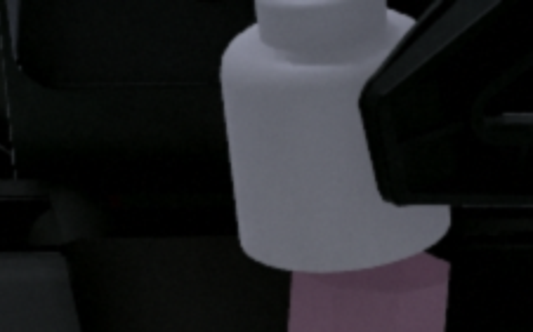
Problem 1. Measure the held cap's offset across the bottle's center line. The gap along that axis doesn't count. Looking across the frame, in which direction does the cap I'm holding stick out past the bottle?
To the left.

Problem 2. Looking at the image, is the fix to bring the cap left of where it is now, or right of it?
The fix is to bring it right.

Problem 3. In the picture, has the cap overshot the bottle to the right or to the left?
It has overshot to the left.

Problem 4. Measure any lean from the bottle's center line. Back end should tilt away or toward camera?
away

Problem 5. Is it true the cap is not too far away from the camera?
Yes

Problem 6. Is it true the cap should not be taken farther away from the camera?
No

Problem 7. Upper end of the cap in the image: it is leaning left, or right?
left

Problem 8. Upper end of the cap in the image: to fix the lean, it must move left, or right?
right

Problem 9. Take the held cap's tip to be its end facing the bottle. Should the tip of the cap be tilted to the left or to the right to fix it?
The tip should be tilted to the left.
